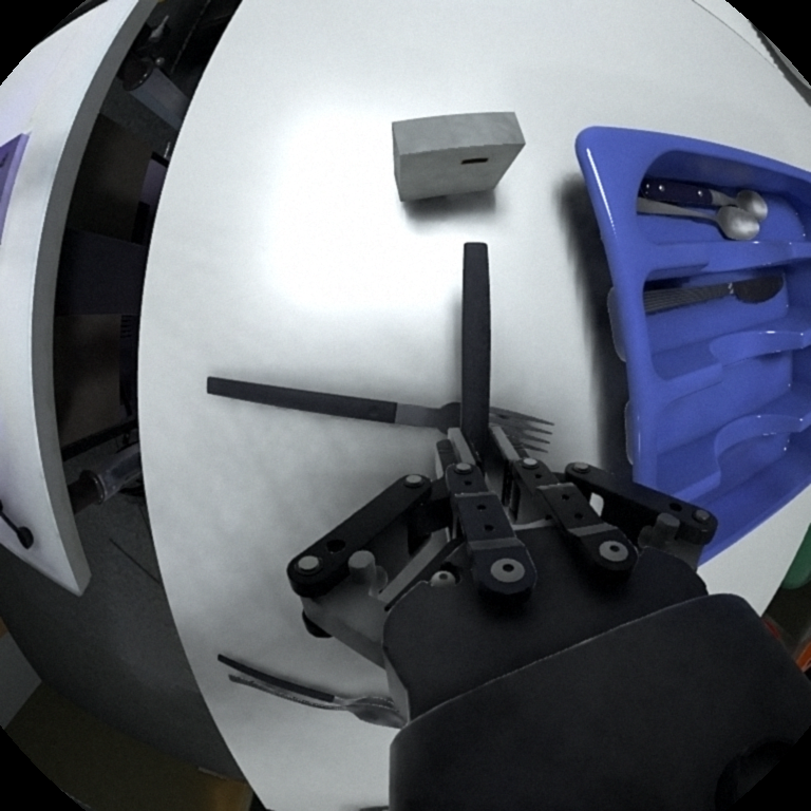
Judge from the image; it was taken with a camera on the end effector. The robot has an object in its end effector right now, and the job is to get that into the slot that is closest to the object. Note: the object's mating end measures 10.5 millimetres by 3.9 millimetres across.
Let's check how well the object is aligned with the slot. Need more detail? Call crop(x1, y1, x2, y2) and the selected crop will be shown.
crop(330, 110, 600, 380)
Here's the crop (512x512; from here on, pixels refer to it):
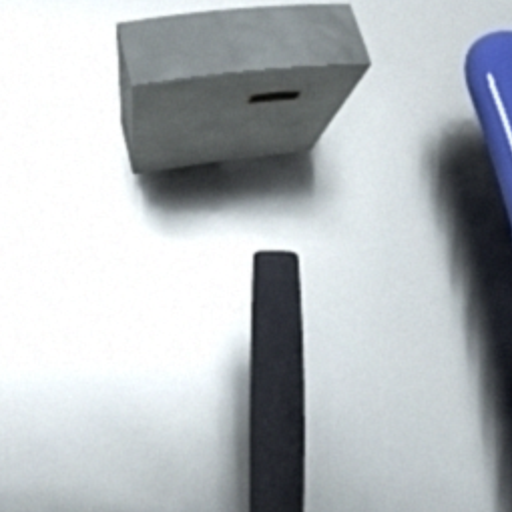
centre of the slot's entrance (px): (274, 96)
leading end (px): (275, 250)
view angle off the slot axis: 66°
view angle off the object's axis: 86°
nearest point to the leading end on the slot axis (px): (314, 250)
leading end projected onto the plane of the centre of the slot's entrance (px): (234, 90)

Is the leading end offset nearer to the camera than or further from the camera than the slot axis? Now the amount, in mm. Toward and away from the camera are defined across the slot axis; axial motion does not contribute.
nearer, 8.1 mm

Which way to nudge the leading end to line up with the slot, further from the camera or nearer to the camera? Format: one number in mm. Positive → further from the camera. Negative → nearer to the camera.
8.1

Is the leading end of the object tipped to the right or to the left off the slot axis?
right

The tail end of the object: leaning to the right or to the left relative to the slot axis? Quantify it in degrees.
left, 12°

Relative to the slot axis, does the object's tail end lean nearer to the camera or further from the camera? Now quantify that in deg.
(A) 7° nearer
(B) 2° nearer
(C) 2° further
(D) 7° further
D
